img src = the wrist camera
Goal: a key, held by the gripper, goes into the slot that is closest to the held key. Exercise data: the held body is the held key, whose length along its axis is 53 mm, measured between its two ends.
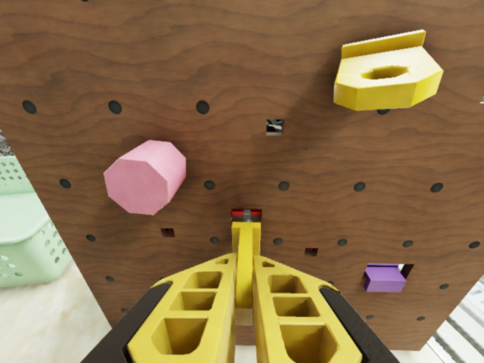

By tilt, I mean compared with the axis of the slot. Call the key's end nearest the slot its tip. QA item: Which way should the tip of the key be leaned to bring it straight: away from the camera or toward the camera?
The tip should be leaned 2° away from the camera.
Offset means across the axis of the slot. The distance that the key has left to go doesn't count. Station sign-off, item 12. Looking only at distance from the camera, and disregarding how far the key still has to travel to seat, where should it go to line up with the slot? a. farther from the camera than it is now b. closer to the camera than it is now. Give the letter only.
b
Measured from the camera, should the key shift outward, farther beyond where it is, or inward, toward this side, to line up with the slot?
Inward
